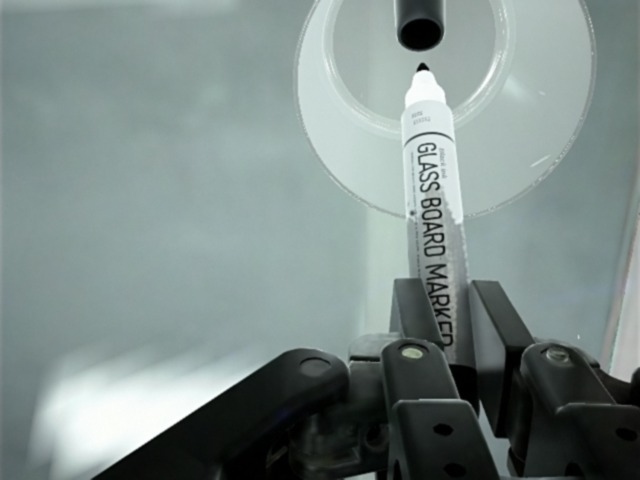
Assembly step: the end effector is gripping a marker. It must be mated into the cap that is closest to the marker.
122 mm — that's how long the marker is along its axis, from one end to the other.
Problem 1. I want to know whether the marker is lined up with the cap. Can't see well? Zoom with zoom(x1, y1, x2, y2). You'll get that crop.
zoom(350, 0, 490, 140)
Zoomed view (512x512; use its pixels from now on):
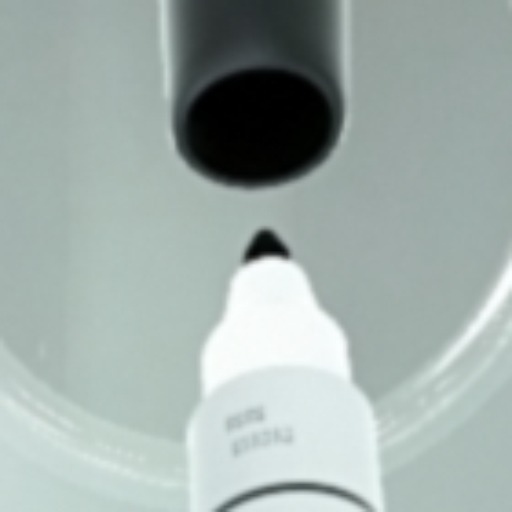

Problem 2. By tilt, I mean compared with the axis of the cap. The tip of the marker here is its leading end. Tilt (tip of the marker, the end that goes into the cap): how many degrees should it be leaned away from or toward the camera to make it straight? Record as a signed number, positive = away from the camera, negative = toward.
-2°

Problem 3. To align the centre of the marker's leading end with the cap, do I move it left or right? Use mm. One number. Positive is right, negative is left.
-0.3

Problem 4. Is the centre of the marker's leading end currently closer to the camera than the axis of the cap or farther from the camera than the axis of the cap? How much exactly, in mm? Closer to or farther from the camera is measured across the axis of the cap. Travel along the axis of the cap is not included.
farther, 4.1 mm

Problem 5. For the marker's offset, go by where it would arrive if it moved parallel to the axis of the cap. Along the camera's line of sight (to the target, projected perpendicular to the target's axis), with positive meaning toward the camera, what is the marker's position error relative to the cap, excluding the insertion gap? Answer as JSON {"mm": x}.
{"mm": -4.1}

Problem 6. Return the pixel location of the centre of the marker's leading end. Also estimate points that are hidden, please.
(264, 233)

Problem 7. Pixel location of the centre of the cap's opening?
(258, 125)

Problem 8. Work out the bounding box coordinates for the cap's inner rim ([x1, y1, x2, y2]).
[183, 67, 332, 181]

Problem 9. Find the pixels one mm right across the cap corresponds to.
11.1

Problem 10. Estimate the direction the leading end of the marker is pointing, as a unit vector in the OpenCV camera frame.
[0.03, -0.84, 0.55]

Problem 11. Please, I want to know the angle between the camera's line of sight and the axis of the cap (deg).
43°

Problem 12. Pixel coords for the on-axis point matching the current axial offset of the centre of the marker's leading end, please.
(260, 200)

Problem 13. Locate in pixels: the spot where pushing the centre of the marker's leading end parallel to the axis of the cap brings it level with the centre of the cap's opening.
(262, 160)
